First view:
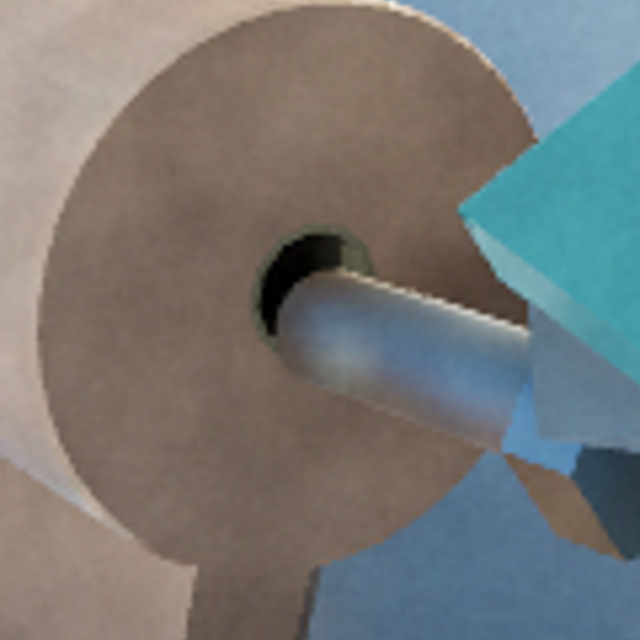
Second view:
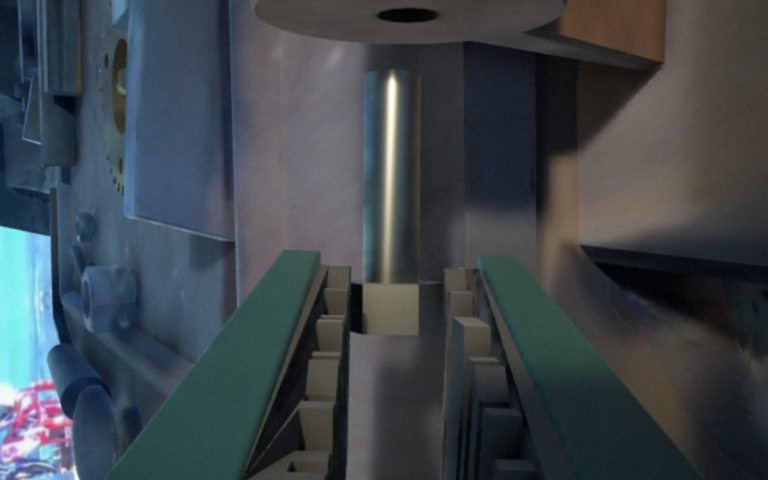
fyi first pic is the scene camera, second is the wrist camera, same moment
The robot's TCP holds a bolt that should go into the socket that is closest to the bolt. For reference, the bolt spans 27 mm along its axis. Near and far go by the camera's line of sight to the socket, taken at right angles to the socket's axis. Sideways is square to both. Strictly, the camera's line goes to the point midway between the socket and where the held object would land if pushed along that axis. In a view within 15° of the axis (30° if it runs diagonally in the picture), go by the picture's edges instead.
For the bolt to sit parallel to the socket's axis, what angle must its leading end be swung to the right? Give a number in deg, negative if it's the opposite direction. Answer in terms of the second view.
0
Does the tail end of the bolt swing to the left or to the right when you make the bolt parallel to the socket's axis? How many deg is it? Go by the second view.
0 degrees
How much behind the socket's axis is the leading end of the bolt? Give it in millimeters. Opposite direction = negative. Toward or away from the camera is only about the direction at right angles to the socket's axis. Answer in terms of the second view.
+2.2
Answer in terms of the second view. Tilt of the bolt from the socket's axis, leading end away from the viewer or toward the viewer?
Away
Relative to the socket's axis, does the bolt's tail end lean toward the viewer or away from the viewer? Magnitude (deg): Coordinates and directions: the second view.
5 degrees toward
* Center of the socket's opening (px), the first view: [314, 292]
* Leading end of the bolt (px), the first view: [324, 326]
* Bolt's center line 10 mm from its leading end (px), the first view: [441, 366]
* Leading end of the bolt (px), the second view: [392, 75]
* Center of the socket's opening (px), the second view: [408, 15]
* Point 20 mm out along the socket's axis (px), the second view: [407, 210]
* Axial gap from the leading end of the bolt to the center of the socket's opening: 5.8 mm
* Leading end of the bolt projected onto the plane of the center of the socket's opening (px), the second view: [392, 20]
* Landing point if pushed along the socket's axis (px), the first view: [267, 298]
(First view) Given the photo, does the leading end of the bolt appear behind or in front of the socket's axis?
In front
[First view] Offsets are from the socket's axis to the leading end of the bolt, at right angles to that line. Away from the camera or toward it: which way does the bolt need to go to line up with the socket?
away
